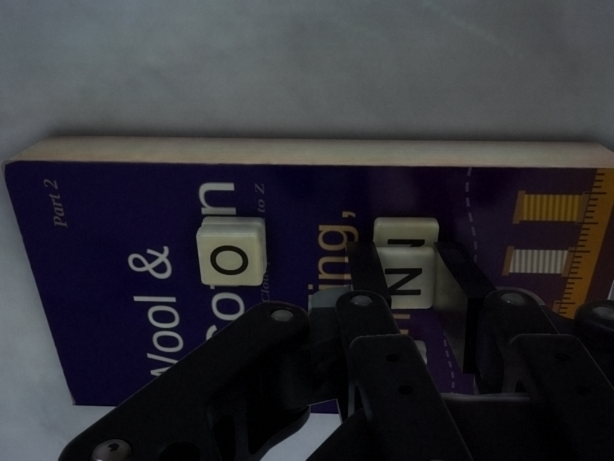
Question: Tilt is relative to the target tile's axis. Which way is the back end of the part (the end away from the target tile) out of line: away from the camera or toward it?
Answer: Toward it
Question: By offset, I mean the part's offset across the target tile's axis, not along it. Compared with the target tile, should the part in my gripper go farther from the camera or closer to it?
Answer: It should go closer to the camera.
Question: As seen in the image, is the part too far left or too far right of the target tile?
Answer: Too far left
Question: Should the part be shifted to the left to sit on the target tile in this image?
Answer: No
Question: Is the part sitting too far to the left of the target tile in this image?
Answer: Yes
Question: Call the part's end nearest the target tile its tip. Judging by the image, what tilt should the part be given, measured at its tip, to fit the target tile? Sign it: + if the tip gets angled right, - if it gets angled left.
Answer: 4°
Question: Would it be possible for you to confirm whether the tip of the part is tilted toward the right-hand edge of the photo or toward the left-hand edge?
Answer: It is tilted toward the left-hand edge.
